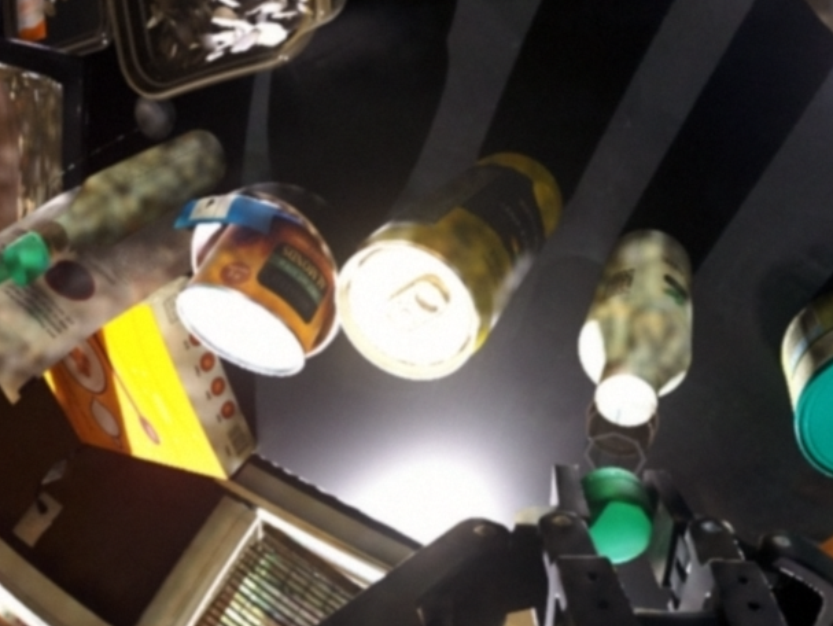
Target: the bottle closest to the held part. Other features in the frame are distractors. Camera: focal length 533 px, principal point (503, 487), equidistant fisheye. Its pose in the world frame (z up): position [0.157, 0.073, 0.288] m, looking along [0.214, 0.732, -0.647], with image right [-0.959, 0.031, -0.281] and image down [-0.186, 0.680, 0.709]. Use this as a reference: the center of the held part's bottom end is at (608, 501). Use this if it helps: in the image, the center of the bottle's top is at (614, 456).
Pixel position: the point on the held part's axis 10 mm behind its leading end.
(612, 518)
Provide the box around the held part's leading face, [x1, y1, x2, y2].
[570, 467, 645, 532]
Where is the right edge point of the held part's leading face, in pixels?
(644, 504)
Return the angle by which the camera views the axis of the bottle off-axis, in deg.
43
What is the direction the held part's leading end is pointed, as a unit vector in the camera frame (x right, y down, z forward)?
[0.04, -0.51, 0.86]
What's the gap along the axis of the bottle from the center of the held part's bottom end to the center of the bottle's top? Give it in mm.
9.9 mm
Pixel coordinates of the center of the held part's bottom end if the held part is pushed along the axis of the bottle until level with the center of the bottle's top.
(612, 479)
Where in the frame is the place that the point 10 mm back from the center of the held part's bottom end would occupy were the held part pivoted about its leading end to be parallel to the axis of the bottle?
(603, 524)
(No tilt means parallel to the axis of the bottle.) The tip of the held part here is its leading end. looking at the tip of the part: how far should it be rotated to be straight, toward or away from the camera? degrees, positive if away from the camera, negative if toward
-18°
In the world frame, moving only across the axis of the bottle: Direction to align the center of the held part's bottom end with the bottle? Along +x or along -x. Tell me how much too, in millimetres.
0.6 mm +x
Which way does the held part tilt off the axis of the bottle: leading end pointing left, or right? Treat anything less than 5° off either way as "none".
left
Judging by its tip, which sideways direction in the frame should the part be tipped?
Right
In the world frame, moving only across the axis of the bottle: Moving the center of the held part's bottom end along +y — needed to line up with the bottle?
no
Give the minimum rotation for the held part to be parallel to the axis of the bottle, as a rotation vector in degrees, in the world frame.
[-17, 14, 0]
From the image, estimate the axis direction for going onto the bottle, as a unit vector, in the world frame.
[0.00, 0.00, -1.00]
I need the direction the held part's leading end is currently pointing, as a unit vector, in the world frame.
[0.24, 0.29, -0.93]
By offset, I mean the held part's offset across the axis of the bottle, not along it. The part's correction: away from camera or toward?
Toward the camera.
